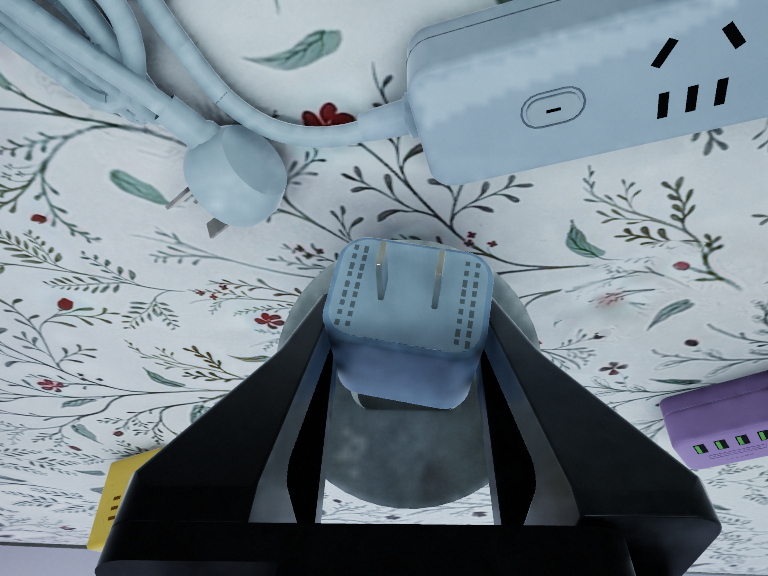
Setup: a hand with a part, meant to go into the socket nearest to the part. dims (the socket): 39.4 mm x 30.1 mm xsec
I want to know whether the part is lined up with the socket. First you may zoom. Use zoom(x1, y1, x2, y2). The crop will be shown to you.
zoom(220, 200, 500, 480)
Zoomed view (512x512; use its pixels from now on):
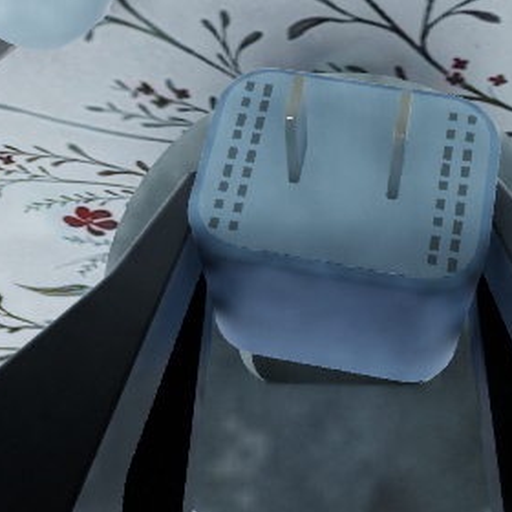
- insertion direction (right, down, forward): [0.04, 0.25, 0.97]
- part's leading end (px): (342, 284)
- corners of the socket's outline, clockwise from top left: (242, 224), (446, 225), (449, 386), (237, 383)
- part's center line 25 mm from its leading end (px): (344, 217)
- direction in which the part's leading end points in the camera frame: [0.02, 0.49, 0.87]
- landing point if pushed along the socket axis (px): (341, 304)

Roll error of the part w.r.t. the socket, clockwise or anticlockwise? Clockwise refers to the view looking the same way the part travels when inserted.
clockwise

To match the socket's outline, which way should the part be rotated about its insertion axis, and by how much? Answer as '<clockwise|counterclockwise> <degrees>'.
counterclockwise 10
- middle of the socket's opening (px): (343, 303)

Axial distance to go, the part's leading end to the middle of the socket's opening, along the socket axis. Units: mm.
Unclear when looking along the axis: roughly 17 to 37 mm. A side view would help.
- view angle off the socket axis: 7°

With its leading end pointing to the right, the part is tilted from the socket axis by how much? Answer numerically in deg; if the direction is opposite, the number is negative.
-1

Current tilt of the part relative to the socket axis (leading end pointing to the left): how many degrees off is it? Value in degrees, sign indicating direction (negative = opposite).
1

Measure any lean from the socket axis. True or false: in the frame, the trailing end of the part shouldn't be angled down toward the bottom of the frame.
False

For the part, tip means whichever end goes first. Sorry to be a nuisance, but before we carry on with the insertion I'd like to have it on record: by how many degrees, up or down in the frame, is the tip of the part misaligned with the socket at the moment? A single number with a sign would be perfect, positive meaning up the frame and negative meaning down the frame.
-14°

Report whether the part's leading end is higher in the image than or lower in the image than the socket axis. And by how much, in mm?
0.2 mm lower
